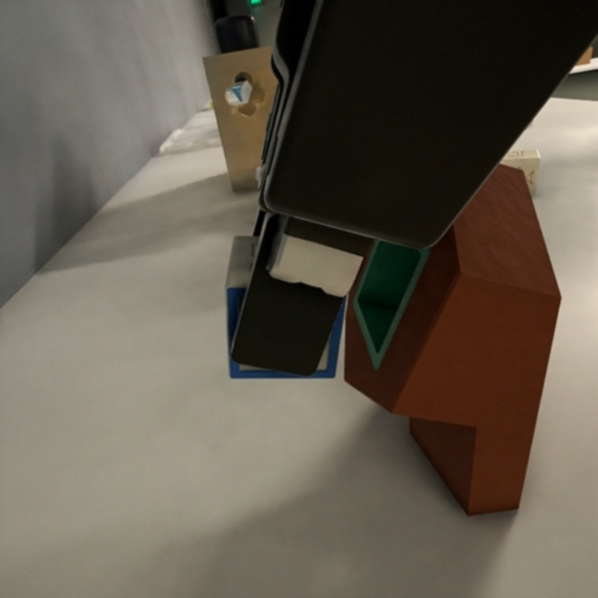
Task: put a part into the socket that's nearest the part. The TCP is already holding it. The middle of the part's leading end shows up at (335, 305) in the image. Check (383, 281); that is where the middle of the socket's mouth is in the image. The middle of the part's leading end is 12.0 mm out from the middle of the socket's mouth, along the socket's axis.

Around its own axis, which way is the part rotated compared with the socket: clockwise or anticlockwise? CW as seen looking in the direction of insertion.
Clockwise
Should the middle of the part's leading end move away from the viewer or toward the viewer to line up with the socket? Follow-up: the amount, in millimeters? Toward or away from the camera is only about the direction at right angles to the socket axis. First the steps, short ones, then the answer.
Leading end at (335, 305), socket at (383, 281)
Gap along the axis ≈ 12.0 mm
Pushed straight in, it lands at (373, 313)
Its miss has a component of 3.5 px away from the viewer
Scale that way ≈ 1.23 px/mm
Offset = 3.5 / 1.23 = 2.8 mm
So: 2.8 mm toward
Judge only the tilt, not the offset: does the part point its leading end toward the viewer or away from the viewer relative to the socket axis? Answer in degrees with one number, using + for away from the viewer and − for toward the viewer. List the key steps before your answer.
If it were straight, the part would be seen about 75° from end-on
It's seen about 80° from end-on
Its rear end leans 80 - 75 = 5° away from the viewer, so its leading end points toward the viewer
So: -5
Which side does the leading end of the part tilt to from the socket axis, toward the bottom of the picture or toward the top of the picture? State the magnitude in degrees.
11 degrees up
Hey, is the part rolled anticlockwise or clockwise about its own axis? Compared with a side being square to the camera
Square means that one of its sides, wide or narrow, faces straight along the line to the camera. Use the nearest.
Clockwise
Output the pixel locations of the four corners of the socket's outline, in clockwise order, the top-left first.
(389, 214), (422, 254), (377, 355), (357, 299)
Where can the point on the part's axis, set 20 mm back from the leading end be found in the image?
(266, 305)
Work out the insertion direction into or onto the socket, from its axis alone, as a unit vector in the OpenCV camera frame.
[0.96, 0.20, 0.18]
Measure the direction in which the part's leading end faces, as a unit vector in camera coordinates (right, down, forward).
[1.00, 0.01, 0.09]
